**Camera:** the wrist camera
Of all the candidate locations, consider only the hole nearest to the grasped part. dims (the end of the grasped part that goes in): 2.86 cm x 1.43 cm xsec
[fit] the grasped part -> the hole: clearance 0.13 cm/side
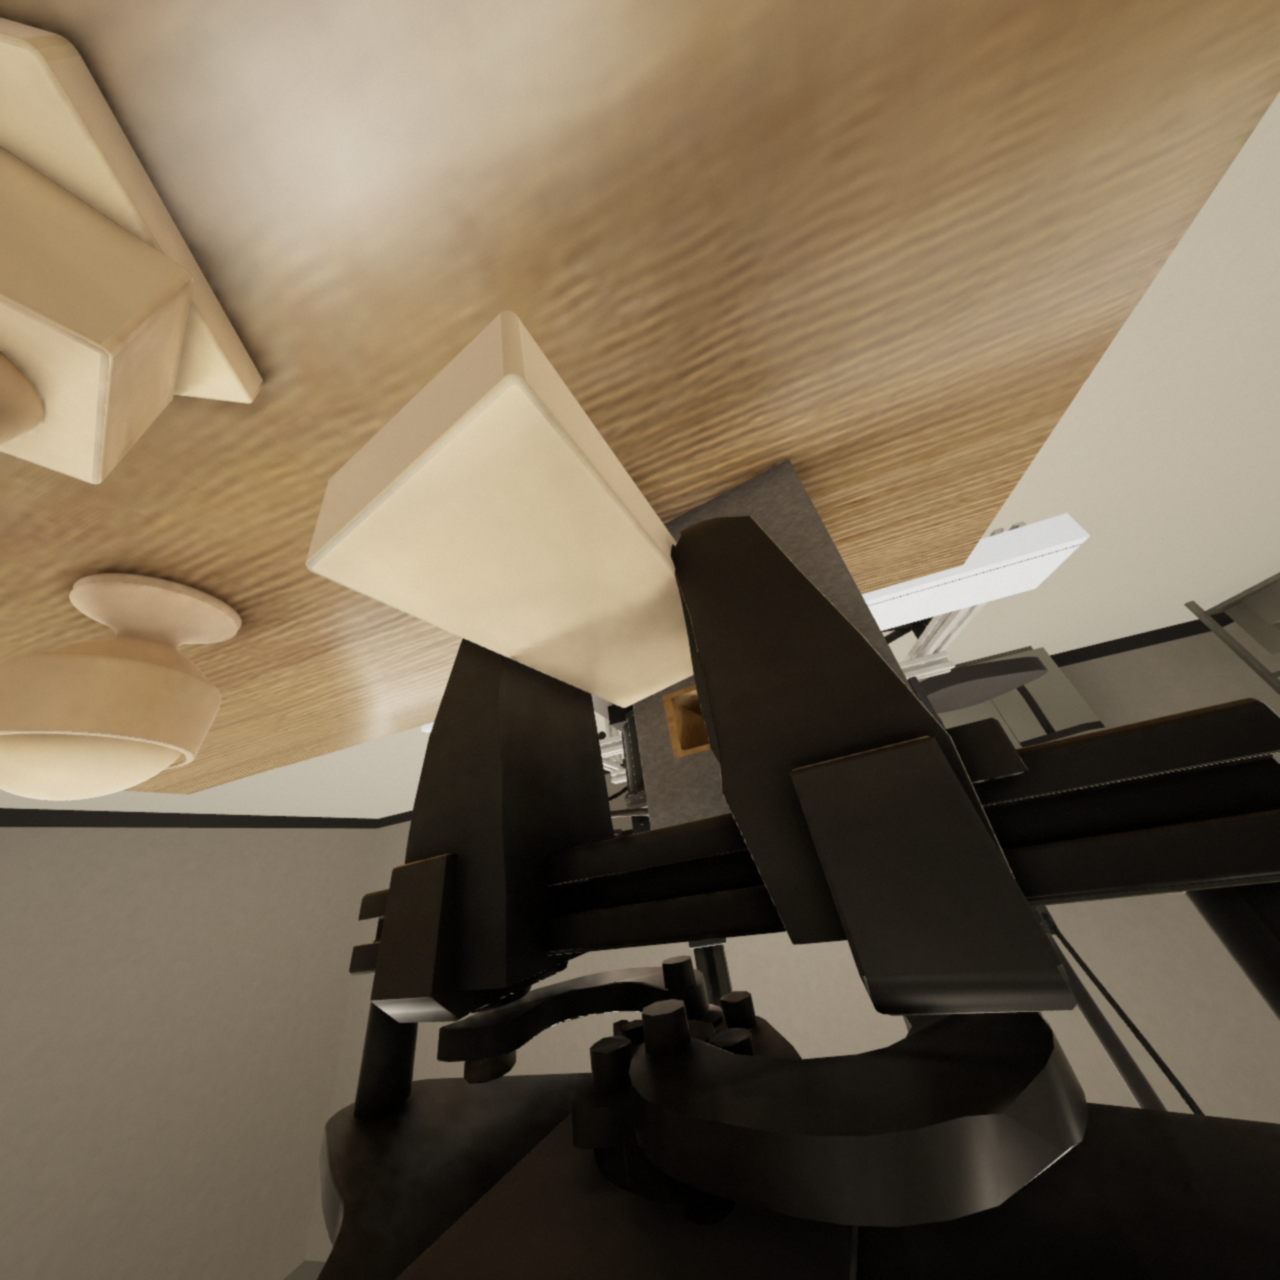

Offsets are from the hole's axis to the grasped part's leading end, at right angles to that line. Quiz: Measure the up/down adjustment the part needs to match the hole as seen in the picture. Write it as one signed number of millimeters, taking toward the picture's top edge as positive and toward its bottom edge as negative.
-4.0 mm
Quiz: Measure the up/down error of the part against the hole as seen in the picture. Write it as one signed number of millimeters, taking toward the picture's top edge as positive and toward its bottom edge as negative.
+4.0 mm
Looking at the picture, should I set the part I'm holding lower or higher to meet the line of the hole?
lower
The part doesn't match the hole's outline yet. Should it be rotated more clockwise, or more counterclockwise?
It should be rotated more clockwise.
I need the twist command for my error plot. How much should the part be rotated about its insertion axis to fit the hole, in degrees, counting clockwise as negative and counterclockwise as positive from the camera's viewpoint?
-8°
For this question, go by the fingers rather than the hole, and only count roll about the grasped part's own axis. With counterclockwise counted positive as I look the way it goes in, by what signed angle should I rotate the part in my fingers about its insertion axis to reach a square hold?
-7°
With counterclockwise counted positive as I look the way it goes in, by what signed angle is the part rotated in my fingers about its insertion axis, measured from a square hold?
7°
